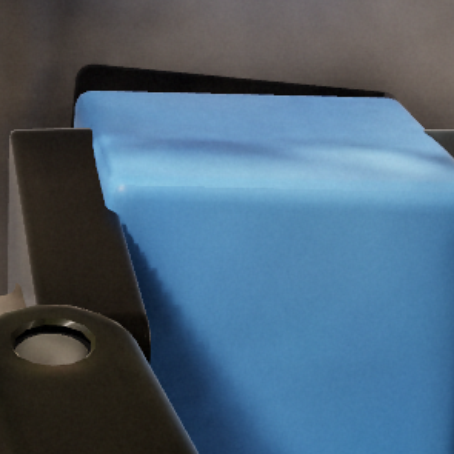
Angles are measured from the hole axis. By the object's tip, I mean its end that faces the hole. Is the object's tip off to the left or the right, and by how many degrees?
The left, 5°
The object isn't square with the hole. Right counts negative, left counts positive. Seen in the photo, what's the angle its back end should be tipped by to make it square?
5°
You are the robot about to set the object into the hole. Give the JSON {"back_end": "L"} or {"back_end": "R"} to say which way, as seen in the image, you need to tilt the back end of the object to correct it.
{"back_end": "L"}
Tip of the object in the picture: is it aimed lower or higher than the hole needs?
higher
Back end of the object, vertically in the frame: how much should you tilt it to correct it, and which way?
5°, up
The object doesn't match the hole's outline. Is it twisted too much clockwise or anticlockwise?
anticlockwise
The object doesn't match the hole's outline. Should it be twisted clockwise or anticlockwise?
clockwise
